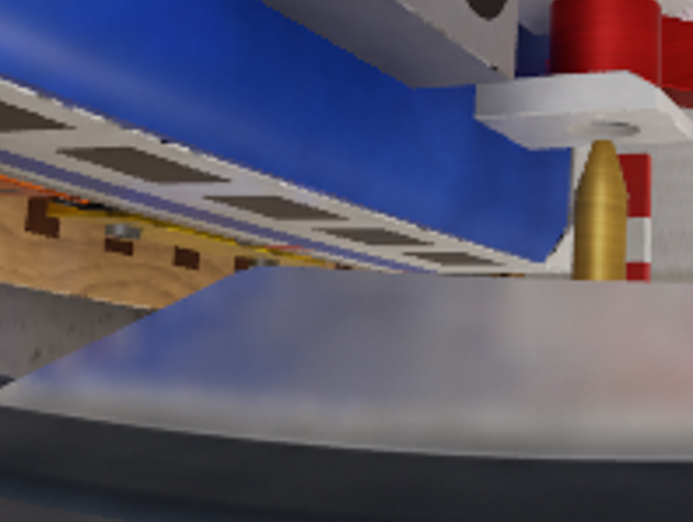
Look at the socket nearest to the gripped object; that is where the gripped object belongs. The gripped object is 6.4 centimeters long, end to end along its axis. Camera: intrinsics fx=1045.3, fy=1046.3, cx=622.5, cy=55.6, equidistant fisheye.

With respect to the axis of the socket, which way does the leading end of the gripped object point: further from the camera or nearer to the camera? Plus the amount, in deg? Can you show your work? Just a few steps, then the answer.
If it were straight, the gripped object would be seen about 77° from end-on
It's seen about 79° from end-on
Its rear end leans 79 - 77 = 2° further from the camera, so its leading end points nearer to the camera
Answer: 2° nearer
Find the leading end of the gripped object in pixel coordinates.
(603,142)
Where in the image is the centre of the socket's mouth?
(604,128)
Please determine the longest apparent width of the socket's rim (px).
65
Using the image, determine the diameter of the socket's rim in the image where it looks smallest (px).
15
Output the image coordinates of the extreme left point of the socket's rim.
(571,127)
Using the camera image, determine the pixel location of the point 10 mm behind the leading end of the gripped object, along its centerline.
(600,207)
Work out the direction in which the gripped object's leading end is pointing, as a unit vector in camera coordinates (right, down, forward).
[0.03, -0.96, 0.27]
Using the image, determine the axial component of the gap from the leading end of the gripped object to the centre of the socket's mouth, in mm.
3.0
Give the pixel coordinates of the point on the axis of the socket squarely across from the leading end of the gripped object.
(603,147)
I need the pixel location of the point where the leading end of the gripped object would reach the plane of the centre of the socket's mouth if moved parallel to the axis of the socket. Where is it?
(604,122)
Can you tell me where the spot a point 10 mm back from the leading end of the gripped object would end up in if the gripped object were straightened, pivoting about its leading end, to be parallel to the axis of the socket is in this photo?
(600,207)
